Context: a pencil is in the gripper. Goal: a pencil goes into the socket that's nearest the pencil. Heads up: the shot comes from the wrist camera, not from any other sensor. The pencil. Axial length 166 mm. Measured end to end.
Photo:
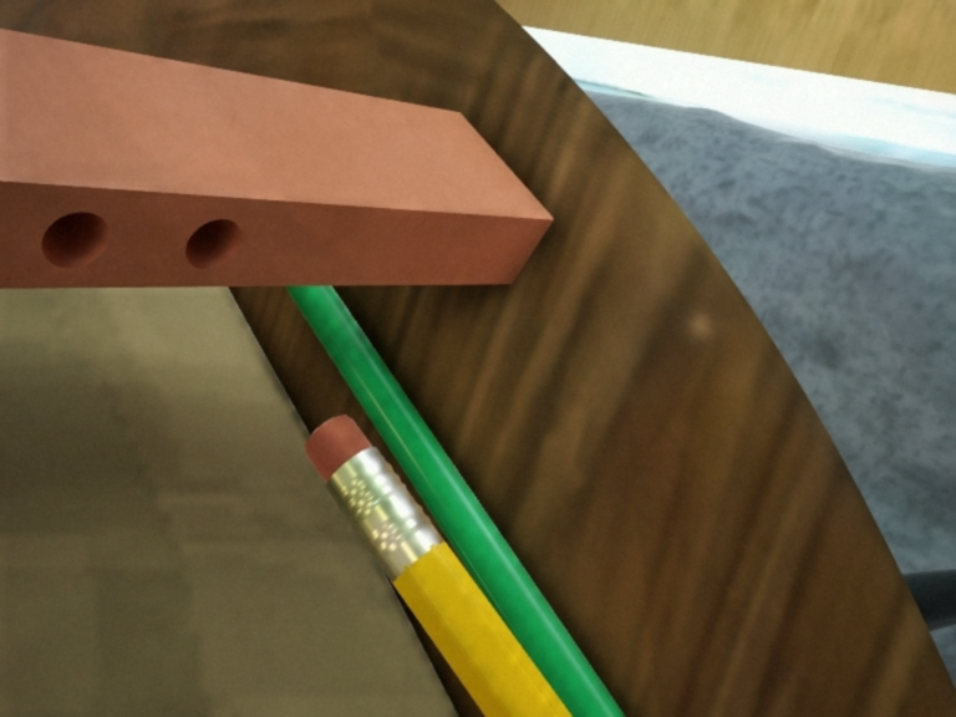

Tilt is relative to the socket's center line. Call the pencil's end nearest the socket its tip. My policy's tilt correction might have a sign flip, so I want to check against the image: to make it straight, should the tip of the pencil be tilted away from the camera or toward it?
The tip should be tilted away from the camera.
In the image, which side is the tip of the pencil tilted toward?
Left
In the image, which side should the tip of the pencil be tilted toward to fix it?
Right
